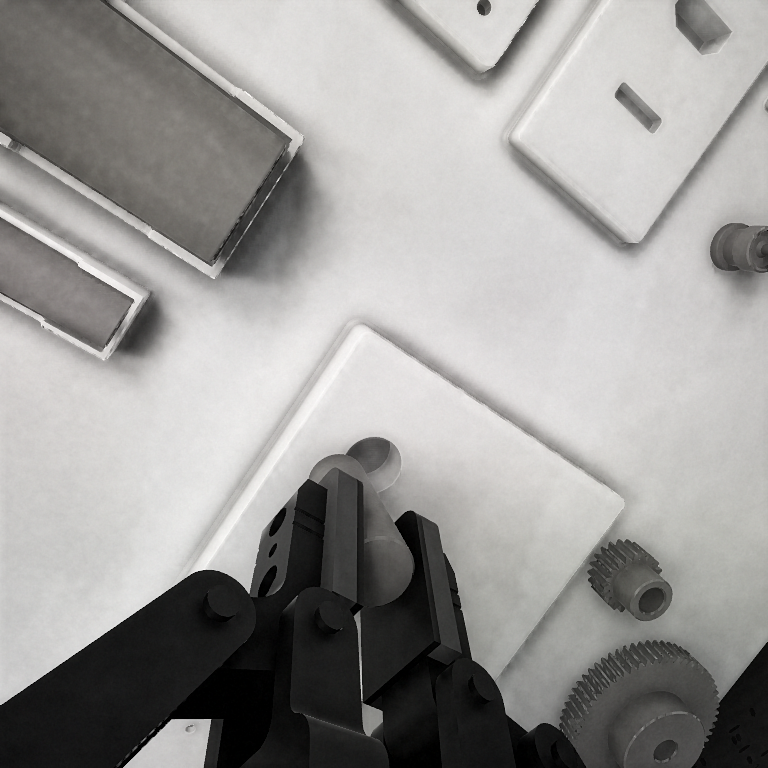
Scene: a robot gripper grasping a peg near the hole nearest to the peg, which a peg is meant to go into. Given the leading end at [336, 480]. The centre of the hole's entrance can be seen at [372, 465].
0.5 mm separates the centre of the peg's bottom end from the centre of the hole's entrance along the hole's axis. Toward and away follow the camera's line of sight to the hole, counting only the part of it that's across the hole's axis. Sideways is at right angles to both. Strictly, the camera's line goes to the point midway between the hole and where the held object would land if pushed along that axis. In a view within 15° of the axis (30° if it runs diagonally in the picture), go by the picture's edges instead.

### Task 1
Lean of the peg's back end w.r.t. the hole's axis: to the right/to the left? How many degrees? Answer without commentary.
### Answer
Right, 1°
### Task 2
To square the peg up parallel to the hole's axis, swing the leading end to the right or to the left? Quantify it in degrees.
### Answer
Right, 1°
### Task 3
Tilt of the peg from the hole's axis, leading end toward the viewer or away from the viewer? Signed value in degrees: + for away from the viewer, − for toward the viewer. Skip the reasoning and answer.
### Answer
1
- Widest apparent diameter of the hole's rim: 60 px
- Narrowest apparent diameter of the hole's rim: 54 px
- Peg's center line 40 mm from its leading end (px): [367, 551]
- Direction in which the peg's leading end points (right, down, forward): [-0.24, -0.23, 0.94]
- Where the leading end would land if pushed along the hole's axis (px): [336, 480]
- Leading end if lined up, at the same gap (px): [372, 466]
